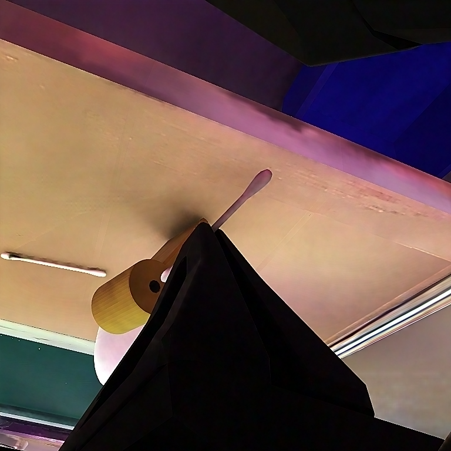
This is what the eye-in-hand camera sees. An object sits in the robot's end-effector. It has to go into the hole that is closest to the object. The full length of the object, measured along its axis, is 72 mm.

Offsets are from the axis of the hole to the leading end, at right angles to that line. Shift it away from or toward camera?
Away
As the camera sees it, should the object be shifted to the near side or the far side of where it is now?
the far side
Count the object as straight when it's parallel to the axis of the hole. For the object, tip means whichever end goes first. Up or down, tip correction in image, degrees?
Up 10°
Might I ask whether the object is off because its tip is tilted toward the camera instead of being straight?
No
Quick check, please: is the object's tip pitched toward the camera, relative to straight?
No
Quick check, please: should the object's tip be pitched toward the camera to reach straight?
Yes
